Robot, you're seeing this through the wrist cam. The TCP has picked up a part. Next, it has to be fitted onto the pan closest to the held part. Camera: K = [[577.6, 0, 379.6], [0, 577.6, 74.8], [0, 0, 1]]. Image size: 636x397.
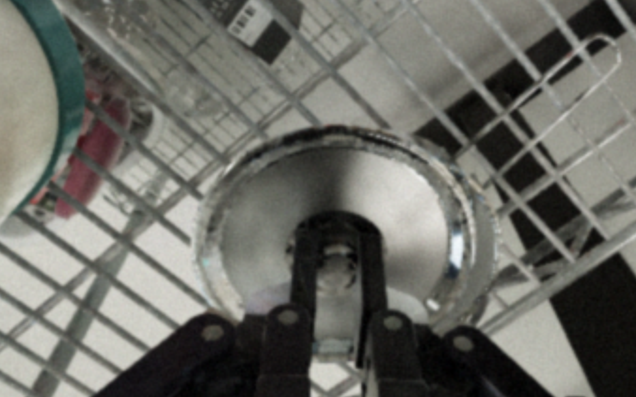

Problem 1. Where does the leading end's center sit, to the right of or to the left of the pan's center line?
left
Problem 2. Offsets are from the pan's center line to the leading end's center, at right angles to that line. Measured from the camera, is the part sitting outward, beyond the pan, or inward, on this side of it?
Inward
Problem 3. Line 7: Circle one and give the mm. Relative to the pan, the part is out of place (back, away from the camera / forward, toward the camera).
Forward, toward the camera, 19 mm
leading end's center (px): (336, 247)
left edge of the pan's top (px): (250, 267)
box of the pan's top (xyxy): [251, 148, 502, 356]
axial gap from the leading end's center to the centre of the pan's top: 15 mm
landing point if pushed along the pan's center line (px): (336, 221)
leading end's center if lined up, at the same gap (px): (381, 287)
